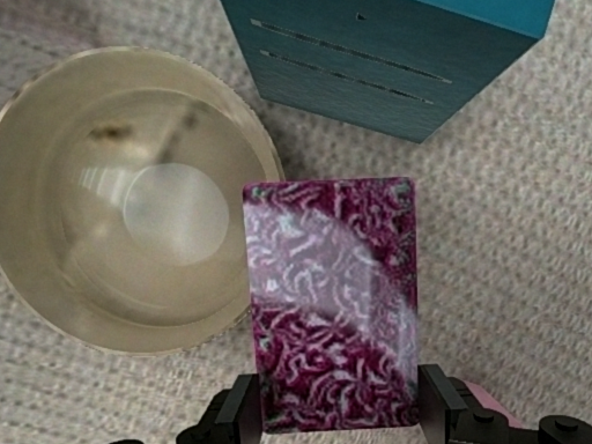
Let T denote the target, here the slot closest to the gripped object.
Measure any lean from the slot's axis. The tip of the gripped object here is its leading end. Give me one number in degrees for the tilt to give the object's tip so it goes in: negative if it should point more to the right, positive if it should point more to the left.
-17°
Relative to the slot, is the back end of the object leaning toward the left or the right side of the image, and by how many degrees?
Toward the right side, 17 degrees
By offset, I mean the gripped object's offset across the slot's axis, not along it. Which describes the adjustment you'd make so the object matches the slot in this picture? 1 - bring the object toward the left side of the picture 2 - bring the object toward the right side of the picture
1
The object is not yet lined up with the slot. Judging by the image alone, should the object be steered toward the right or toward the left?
Toward the left
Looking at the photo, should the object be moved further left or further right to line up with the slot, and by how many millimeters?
Further left, 2.4 mm
